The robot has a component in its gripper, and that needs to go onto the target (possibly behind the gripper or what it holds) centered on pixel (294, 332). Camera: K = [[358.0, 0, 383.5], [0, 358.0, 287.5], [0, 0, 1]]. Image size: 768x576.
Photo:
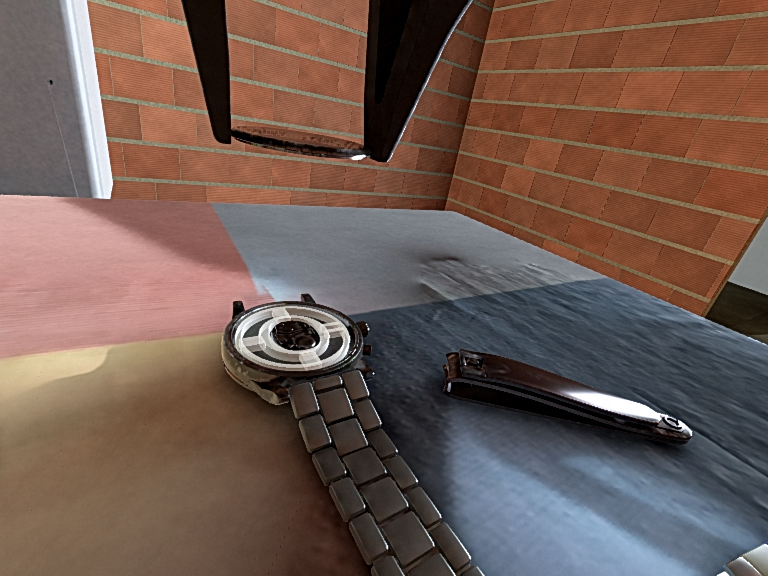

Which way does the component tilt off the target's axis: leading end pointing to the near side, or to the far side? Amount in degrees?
far side, 1°
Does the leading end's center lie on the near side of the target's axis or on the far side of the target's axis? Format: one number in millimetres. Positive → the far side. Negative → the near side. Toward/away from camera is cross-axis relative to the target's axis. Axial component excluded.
10.2
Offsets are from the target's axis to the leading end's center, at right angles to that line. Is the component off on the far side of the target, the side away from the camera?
Yes
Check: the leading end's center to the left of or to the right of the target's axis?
left
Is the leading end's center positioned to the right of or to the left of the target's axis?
left
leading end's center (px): (303, 146)
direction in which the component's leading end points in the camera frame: [-0.16, 0.89, 0.43]
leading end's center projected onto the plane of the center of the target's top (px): (291, 315)
